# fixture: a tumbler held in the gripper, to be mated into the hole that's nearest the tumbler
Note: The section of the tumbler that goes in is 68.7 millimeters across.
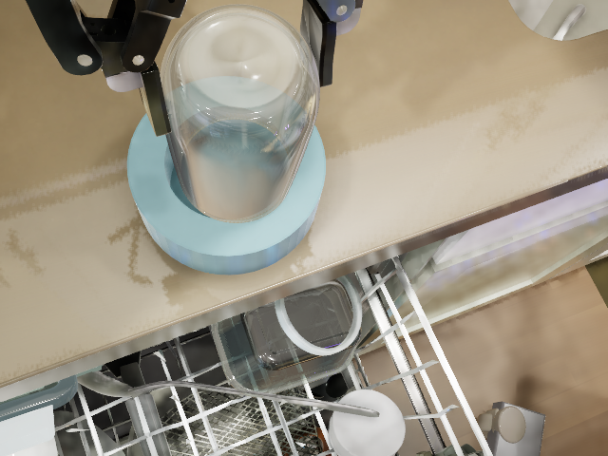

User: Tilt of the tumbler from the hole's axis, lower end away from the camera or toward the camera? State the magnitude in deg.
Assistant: 2.2 degrees away
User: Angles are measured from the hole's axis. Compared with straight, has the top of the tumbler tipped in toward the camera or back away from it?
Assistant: It has tipped 2.2 degrees in toward the camera.
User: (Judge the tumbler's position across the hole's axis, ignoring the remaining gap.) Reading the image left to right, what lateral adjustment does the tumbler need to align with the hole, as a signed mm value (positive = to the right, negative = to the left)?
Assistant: -5 mm
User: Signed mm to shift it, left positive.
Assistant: 5 mm
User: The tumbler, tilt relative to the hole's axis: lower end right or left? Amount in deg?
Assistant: 1.9 degrees left
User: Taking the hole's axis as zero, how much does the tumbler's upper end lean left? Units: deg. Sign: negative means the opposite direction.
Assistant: -1.9
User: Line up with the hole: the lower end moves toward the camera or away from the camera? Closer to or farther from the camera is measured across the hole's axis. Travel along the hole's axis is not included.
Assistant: Away
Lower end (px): (236,169)
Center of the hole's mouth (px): (227,161)
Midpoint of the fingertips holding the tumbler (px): (242,106)
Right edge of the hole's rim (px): (289,158)
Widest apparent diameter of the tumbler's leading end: 116 px
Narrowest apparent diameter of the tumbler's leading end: 106 px
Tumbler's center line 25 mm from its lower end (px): (237,151)
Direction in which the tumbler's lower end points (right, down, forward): [-0.12, 0.30, 0.95]
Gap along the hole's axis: 4 mm
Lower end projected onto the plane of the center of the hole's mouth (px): (236,171)
